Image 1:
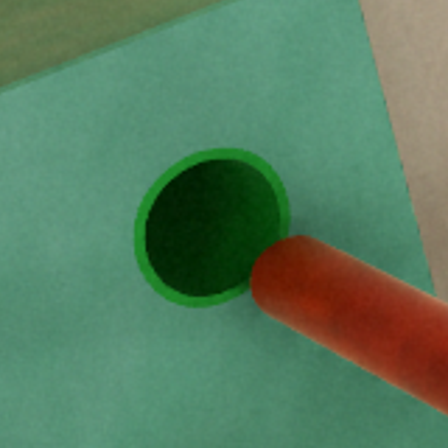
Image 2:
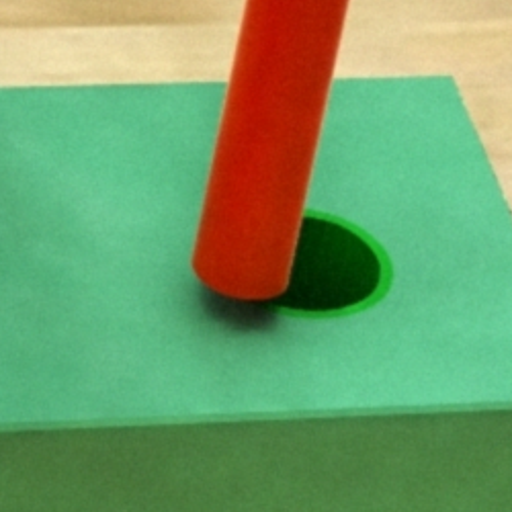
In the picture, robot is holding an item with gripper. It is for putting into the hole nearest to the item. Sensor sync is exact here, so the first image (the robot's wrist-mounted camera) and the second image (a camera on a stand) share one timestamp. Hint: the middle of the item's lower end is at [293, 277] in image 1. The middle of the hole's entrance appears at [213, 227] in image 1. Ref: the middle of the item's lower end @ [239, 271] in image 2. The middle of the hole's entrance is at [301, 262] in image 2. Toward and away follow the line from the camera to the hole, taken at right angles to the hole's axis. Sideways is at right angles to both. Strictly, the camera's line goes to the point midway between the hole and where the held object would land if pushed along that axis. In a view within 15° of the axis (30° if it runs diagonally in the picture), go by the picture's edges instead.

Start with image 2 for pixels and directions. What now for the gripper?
Swing the item's back end 4 deg to the left and 4 deg toward the viewer, pivoting on its leading end. Move the item 5.7 mm to the right and 7.7 mm away from the viewer. Then slide it straight in.
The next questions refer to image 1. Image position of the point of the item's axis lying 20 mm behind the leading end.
[367, 316]
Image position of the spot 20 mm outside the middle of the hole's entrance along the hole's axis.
[297, 277]
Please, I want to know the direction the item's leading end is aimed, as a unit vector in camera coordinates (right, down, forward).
[-0.48, -0.21, 0.85]
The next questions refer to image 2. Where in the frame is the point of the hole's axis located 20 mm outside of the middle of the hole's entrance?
[325, 84]
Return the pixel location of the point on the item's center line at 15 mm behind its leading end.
[269, 132]
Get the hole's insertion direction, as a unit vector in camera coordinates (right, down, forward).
[-0.11, 0.80, 0.59]
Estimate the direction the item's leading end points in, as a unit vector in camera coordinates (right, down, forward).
[-0.19, 0.83, 0.52]
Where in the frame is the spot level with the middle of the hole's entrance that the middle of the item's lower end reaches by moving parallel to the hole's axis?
[235, 301]
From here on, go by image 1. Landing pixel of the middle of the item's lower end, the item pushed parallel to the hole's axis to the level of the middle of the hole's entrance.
[279, 269]
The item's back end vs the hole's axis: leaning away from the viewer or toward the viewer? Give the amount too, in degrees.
6 deg toward
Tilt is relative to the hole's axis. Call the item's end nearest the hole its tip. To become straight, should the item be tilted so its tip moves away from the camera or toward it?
It should be tilted so its tip moves toward the camera.
